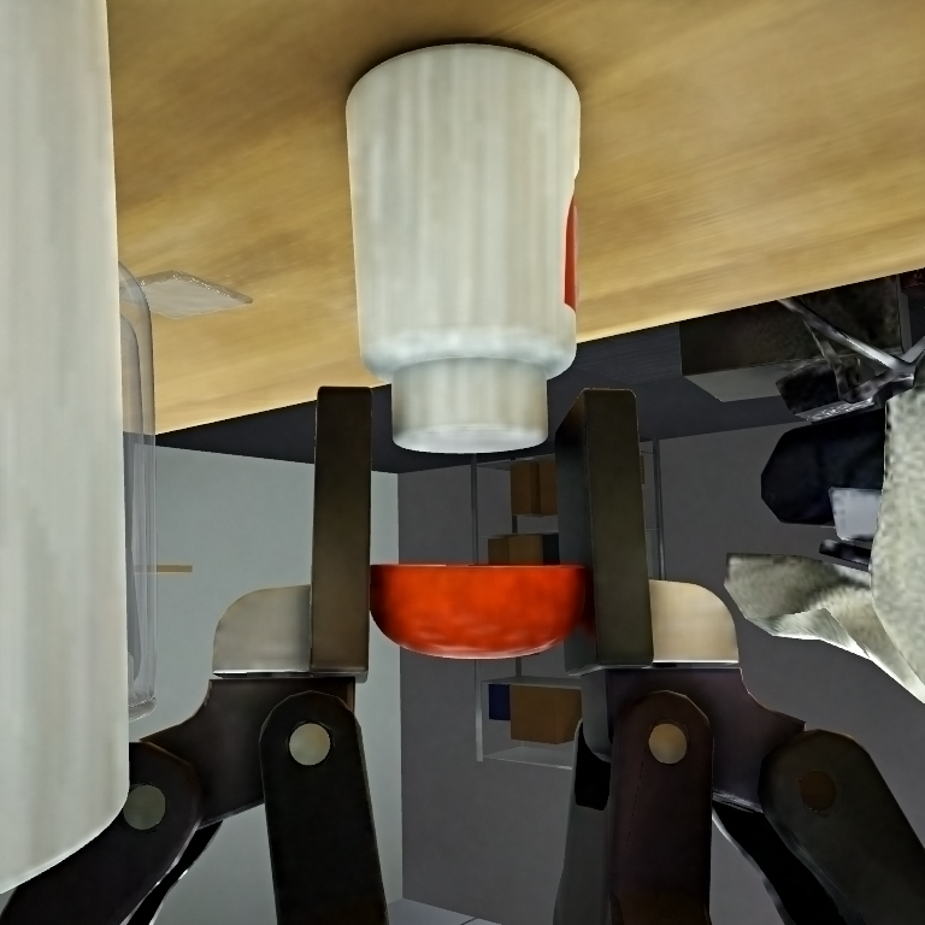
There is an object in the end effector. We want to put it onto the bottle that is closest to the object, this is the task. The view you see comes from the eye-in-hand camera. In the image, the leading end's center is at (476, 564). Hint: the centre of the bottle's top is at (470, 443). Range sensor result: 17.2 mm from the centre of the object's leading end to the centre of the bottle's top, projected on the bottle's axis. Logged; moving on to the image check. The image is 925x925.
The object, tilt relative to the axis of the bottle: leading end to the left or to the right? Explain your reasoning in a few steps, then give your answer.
Leading end at (476, 564)
10 mm back along its center line: (476, 639)
If it were straight, that would be at (478, 639)
The difference has a component of 2.0 px to the left
At about 7.43 px/mm, that's 2.0 / 7.43 = 0.3 mm
Its tail end leans asin(0.3 / 10) = 2° that way, so its leading end points to the right
=> right

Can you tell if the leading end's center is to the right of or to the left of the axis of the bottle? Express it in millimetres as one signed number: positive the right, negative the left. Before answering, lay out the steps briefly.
Leading end at (476, 564), bottle at (470, 443)
Gap along the axis ≈ 17.2 mm
Pushed straight on, it lands at (473, 439)
Its miss has a component of 3.0 px to the right
Scale that way ≈ 7.15 px/mm
Offset = 3.0 / 7.15 = 0.4 mm
=> 0.4

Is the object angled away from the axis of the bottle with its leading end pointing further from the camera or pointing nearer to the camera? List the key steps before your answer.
If it were straight, the object would be seen about 89° from end-on
It's seen about 90° from end-on
Its tail end leans 90 - 89 = 1° further from the camera, so its leading end points nearer to the camera
=> nearer

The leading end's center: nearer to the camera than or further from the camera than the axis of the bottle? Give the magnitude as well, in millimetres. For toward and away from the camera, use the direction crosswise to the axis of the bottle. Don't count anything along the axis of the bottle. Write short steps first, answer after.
Leading end at (476, 564), bottle at (470, 443)
Gap along the axis ≈ 17.2 mm
Pushed straight on, it lands at (473, 439)
Its miss has a component of 3.1 px nearer to the camera
Scale that way ≈ 1.12 px/mm
Offset = 3.1 / 1.12 = 2.8 mm
=> nearer, 2.8 mm
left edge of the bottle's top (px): (392, 444)
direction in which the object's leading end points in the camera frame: [0.00, -0.99, 0.10]
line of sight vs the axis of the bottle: 81 degrees
